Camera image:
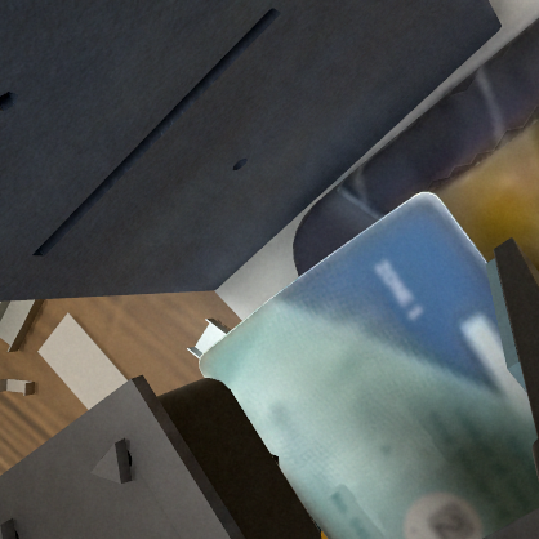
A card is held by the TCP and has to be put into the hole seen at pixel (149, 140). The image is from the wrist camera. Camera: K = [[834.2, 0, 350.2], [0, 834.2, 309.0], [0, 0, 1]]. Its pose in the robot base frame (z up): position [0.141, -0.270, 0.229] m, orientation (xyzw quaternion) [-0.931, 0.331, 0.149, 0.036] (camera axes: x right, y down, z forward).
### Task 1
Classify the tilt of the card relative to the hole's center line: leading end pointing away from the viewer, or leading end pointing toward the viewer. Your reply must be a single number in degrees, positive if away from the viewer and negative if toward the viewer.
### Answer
-12

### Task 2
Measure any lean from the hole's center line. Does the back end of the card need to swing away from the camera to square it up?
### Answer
No

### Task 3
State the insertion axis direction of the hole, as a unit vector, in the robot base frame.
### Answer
[0.00, 1.00, 0.00]

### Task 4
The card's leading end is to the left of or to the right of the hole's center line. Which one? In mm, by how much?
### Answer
Right, 7.4 mm

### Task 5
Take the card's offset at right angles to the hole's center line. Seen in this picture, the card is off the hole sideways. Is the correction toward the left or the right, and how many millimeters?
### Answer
Toward the left, 7.4 mm

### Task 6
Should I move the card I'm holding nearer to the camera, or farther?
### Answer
I should move it nearer.

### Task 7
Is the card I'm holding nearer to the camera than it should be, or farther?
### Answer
It's farther than it should be.

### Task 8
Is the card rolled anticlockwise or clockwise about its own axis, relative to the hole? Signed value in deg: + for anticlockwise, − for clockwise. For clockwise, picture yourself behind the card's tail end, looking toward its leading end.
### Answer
1

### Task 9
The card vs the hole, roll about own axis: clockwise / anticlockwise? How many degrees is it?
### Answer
Anticlockwise, 1°

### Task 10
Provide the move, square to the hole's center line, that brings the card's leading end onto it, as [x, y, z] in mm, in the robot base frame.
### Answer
[-0.7, 0.0, 22.3]

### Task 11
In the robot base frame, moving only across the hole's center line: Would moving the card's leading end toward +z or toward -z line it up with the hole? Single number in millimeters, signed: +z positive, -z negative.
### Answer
22.3
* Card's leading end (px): (301, 274)
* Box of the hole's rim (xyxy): [39, 8, 273, 256]
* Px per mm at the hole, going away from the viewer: 2.6
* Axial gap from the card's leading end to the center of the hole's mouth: 31.8 mm
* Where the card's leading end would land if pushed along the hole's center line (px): (209, 155)
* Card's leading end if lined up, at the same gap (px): (252, 275)
